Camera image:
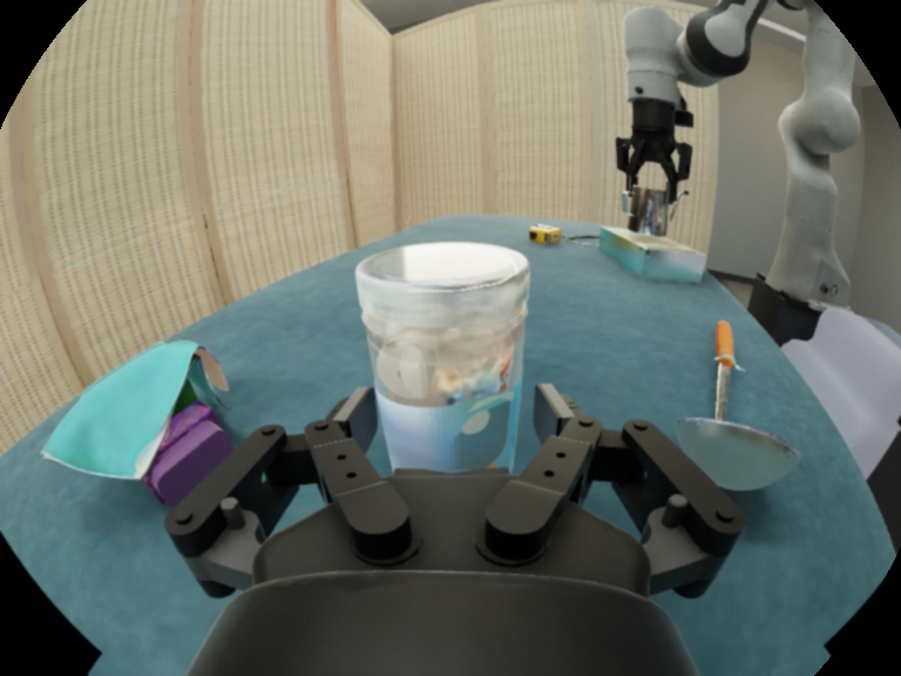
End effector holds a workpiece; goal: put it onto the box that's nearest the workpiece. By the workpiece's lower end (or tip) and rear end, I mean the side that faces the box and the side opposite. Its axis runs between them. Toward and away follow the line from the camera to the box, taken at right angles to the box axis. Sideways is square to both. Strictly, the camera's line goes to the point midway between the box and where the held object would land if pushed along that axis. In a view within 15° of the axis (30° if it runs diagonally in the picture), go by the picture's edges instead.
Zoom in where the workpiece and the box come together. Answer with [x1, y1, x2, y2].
[570, 130, 780, 340]
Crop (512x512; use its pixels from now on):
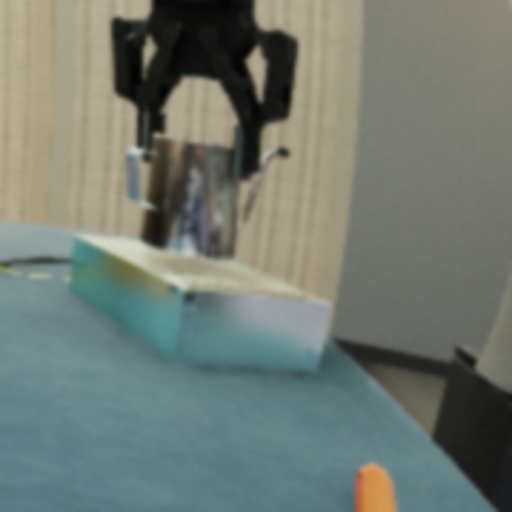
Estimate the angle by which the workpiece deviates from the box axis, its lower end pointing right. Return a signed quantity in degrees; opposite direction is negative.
-1
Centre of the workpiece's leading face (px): (187, 249)
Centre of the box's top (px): (194, 264)
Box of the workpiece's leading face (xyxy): [140, 239, 233, 261]
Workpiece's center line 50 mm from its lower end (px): (194, 180)
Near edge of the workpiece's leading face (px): (186, 256)
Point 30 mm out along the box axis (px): (198, 223)
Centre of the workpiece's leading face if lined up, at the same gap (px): (195, 250)
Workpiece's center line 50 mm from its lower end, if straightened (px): (193, 180)
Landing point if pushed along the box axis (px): (185, 263)
